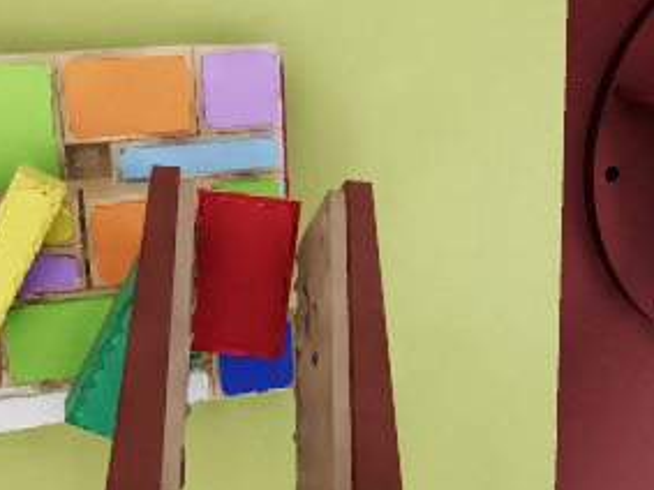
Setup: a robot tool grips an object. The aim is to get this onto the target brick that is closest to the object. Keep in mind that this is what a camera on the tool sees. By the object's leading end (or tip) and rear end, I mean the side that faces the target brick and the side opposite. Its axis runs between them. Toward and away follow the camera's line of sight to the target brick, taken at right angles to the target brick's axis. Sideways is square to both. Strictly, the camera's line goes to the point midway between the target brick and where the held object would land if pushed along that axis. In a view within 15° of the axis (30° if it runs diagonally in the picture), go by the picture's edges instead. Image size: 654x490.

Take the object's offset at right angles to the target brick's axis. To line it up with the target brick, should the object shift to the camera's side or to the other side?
the other side
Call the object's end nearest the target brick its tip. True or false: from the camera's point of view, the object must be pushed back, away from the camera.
True
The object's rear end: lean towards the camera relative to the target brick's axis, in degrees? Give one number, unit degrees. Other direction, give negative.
9.8
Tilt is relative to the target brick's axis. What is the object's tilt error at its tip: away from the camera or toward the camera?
The tip is off by 9.8° away from the camera.
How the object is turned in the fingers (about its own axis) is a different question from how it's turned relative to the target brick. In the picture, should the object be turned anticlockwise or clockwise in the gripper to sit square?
anticlockwise
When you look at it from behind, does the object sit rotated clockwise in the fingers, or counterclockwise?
clockwise
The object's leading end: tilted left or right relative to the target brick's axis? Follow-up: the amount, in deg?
2.4° right
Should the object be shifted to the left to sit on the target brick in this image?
Yes
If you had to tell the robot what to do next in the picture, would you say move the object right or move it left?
I'd say move it left.
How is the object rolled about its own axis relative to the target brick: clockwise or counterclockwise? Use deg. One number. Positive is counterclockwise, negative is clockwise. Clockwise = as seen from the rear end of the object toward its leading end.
18.9
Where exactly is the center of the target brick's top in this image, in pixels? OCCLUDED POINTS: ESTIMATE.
(151, 358)
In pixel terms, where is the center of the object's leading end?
(234, 266)
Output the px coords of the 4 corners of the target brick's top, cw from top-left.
(153, 261), (229, 294), (150, 451), (72, 424)
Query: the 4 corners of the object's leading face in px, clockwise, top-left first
(193, 186), (292, 198), (273, 345), (175, 336)
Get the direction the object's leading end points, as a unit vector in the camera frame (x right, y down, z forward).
[-0.14, -0.06, 0.99]
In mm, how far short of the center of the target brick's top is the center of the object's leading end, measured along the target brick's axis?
4.7 mm
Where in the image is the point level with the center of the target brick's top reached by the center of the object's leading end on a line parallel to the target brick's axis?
(228, 259)
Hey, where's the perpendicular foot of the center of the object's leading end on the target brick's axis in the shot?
(154, 369)
